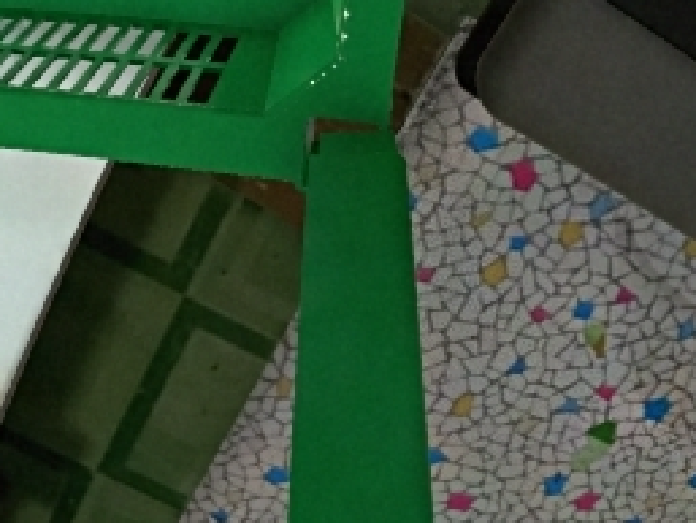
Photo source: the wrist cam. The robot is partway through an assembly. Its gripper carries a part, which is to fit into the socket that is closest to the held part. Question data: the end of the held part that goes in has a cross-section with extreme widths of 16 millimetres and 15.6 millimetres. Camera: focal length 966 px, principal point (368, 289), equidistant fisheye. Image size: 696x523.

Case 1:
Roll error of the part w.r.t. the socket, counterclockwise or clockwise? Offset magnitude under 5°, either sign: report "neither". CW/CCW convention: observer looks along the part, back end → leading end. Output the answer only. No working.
Counterclockwise
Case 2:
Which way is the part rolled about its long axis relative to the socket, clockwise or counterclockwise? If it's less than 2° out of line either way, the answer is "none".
Counterclockwise
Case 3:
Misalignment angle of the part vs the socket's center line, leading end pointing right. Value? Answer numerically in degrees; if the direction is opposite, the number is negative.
-6
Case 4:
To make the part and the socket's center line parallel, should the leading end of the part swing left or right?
Right
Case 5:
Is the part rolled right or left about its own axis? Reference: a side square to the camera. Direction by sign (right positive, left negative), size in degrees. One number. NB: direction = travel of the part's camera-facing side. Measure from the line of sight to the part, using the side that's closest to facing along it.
-1
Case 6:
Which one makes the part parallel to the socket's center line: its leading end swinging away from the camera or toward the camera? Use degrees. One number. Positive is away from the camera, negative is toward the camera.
13
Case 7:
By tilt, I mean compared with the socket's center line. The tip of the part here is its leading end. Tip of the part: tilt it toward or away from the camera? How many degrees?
Away, 13°
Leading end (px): (359, 162)
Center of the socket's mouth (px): (341, 156)
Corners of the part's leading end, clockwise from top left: (319, 132), (395, 130), (396, 192), (323, 194)
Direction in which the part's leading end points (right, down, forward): [-0.01, -0.65, 0.76]
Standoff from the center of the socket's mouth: 3.1 mm
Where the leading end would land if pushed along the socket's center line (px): (359, 158)
